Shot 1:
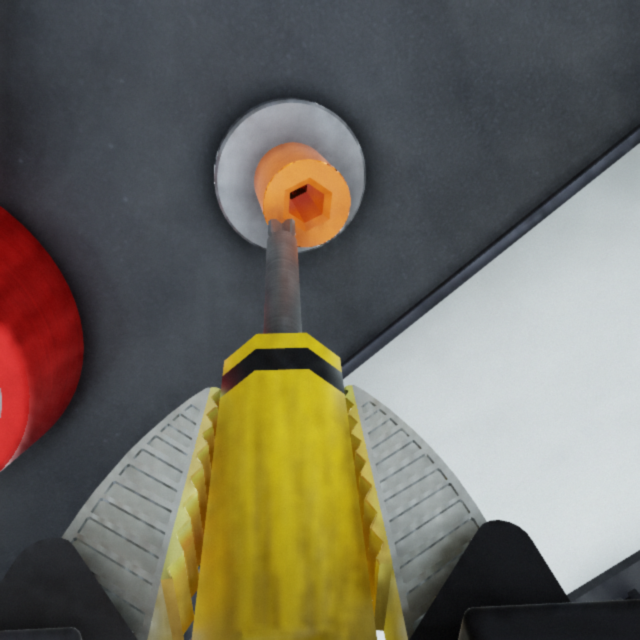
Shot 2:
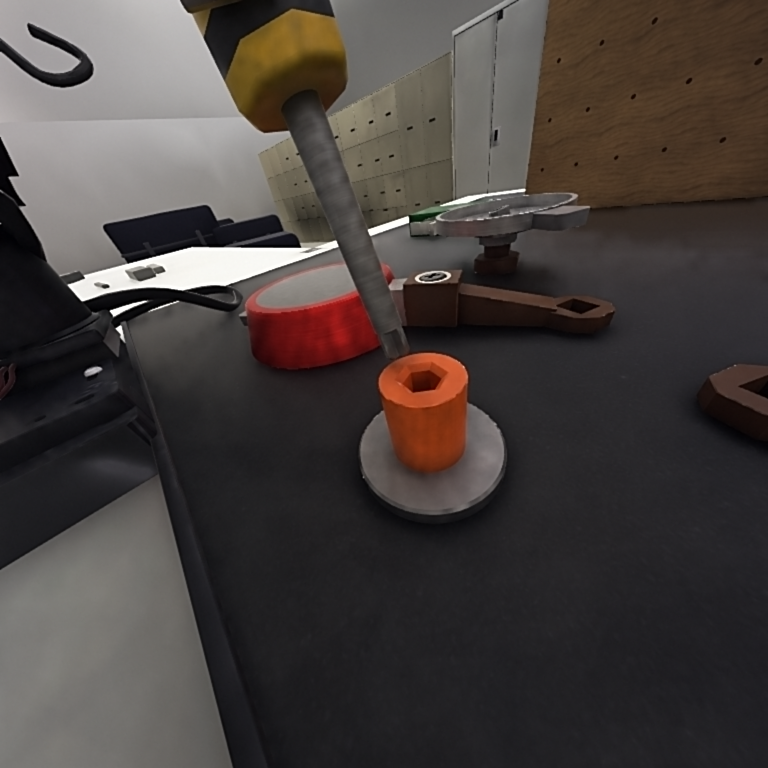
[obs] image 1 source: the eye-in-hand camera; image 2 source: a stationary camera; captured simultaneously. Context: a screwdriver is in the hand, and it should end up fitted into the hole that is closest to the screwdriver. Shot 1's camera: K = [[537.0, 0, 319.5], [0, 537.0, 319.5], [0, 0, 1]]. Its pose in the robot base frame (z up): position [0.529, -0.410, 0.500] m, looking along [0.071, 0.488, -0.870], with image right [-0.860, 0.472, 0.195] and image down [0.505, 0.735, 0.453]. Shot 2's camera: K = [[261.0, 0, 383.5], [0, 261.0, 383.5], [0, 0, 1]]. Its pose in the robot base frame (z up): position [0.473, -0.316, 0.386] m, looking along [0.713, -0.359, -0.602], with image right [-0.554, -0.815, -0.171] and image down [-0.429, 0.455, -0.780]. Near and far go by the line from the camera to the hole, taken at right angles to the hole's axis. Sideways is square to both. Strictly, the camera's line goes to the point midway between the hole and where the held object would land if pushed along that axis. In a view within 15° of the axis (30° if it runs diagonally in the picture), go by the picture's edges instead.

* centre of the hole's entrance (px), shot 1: x=307, y=205
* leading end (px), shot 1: x=281, y=227
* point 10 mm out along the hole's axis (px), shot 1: x=313, y=214
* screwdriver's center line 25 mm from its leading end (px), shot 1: x=282, y=272
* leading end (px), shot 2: x=399, y=354
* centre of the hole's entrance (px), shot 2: x=421, y=376
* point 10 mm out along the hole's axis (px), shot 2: x=418, y=349
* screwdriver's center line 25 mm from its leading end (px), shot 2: x=369, y=280
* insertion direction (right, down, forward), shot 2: [0.17, 0.78, 0.60]
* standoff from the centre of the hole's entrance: 0.4 cm
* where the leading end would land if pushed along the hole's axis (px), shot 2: x=400, y=364
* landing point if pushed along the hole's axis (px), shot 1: x=280, y=223
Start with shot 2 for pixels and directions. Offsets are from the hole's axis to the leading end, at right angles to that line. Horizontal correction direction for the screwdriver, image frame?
right
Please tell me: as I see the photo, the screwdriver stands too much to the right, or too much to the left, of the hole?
Too much to the left
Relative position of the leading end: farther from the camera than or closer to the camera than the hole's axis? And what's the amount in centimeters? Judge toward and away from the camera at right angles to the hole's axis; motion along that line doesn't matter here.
0.8 cm farther
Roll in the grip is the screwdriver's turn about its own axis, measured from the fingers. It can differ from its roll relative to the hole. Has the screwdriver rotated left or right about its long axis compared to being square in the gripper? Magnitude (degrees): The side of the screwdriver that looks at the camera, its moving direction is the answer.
1 degree right
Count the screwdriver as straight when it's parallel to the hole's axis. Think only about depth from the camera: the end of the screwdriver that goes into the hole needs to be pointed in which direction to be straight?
Away from the camera
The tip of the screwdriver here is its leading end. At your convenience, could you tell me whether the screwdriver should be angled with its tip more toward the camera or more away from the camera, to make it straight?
Away
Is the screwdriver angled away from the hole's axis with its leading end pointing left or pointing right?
right
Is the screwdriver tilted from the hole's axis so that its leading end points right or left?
right
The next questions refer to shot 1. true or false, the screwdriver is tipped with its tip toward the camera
true
